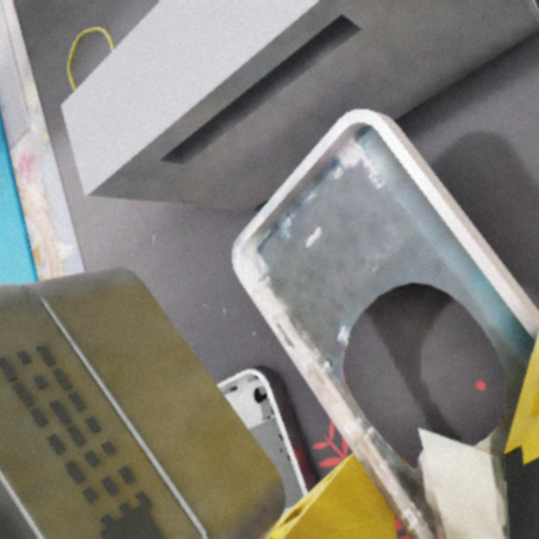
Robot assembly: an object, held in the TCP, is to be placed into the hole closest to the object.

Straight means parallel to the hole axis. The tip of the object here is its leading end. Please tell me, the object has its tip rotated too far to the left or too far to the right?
Too far to the left.

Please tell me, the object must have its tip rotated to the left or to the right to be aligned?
To the right.

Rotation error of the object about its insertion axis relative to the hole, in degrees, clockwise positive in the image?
-2

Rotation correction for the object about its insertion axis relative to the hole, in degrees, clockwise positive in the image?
+2

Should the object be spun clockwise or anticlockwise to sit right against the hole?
clockwise

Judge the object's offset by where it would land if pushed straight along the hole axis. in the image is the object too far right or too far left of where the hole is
too far right

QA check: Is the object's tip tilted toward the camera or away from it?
The tip is tilted 4° away from the camera.

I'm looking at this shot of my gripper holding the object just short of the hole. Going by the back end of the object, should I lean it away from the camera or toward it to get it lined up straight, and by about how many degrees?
Away from the camera, 4°

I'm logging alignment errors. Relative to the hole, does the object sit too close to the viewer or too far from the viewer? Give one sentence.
It sits too far from the viewer.

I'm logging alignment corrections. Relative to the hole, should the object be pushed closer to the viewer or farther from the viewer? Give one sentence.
It should be pushed closer to the viewer.

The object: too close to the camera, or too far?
Too far
